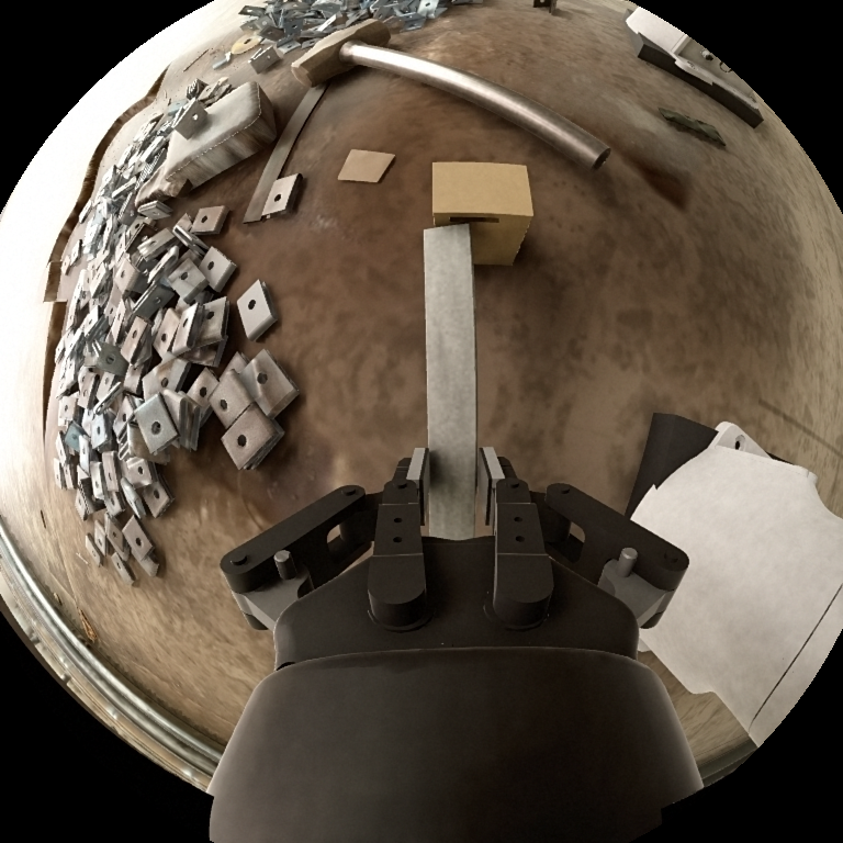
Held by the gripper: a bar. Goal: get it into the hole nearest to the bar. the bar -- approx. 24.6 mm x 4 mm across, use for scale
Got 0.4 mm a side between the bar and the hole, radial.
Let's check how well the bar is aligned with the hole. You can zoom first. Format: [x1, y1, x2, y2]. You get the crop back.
[360, 180, 590, 410]
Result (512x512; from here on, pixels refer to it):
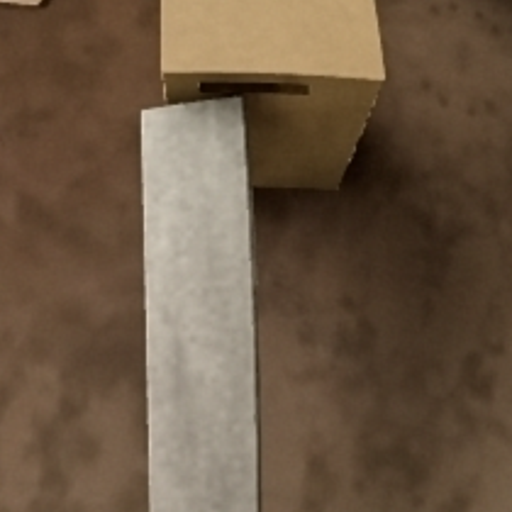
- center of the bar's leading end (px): [193, 105]
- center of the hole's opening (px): [255, 87]
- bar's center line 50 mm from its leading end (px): [201, 308]
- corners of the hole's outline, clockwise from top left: [198, 81], [312, 84], [310, 95], [198, 92]
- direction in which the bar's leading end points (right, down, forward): [-0.02, -0.99, -0.12]
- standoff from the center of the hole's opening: 1.6 mm
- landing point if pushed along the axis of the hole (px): [193, 99]
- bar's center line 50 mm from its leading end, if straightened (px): [194, 306]

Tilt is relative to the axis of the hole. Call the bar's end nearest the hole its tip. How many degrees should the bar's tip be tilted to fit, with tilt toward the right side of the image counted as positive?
2°

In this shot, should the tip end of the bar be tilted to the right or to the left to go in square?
It should be tilted to the right.

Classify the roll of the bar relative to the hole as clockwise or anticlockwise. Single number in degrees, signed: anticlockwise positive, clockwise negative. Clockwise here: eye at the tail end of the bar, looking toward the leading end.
+15

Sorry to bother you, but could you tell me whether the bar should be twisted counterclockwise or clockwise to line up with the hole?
Clockwise

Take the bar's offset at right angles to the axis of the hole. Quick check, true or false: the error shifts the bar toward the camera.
False

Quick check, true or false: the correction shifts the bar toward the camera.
True

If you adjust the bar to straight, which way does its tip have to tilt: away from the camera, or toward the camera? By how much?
Away from the camera, 3 degrees

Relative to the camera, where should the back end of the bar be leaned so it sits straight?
Toward the camera
